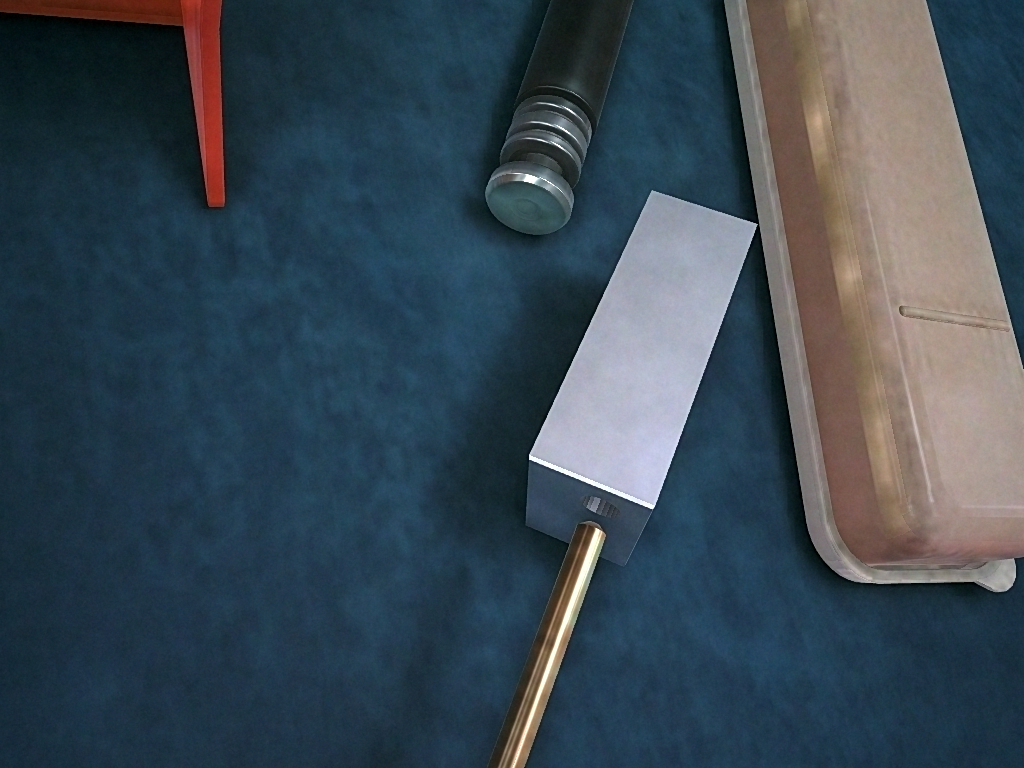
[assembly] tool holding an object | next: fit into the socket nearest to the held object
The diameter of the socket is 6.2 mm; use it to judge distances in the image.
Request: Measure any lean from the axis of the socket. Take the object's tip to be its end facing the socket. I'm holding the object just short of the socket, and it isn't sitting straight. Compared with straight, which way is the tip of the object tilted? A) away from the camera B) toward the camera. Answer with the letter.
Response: B

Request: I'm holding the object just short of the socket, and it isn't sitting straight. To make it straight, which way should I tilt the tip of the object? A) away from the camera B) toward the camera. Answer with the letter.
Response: A

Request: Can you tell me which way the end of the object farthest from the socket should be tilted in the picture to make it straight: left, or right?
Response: Left

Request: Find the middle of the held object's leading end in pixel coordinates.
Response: (593, 523)

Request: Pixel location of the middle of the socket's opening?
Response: (600, 506)

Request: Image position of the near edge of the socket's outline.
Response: (603, 499)

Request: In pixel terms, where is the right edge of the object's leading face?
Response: (608, 529)

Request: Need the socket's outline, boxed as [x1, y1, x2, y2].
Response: [579, 495, 620, 517]

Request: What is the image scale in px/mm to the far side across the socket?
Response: 2.4

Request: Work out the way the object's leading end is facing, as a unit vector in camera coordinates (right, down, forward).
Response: [0.37, -0.84, 0.39]

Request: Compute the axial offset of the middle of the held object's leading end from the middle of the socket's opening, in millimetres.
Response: 3.9 mm

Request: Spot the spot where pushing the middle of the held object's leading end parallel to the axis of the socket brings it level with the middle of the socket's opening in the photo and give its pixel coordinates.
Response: (603, 498)

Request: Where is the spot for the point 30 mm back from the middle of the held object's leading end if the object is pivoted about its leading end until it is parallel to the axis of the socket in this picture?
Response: (505, 744)

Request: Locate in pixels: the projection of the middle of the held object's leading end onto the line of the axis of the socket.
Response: (590, 531)

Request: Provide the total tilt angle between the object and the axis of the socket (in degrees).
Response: 4°
